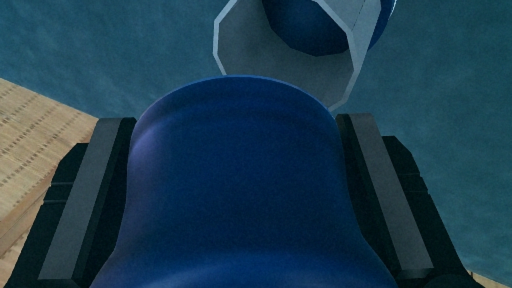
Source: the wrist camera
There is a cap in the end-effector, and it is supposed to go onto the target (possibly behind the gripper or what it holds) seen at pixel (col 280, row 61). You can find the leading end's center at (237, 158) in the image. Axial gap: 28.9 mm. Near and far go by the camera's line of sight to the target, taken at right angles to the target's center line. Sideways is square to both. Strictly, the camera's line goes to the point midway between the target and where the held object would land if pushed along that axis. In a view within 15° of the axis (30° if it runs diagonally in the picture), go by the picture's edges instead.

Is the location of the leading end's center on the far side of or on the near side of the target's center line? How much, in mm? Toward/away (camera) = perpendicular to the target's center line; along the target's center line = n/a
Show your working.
Leading end at (237, 158), target at (280, 61)
Gap along the axis ≈ 28.9 mm
Pushed straight on, it lands at (279, 86)
Its miss has a component of 21.3 px to the far side
Scale that way ≈ 2.91 px/mm
Offset = 21.3 / 2.91 = 7.3 mm
=> 7.3 mm to the far side
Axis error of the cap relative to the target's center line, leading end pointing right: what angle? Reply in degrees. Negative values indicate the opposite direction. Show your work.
Leading end at (237, 158)
20 mm back along its center line: (240, 238)
If it were straight, that would be at (195, 231)
The difference has a component of 42.1 px right
At about 5.2 px/mm, that's 42.1 / 5.2 = 8.1 mm
Its rear end leans asin(8.1 / 20) = 24° that way, so its leading end points left
=> -24
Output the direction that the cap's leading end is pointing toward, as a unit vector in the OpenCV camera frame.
[-0.06, -0.74, 0.67]
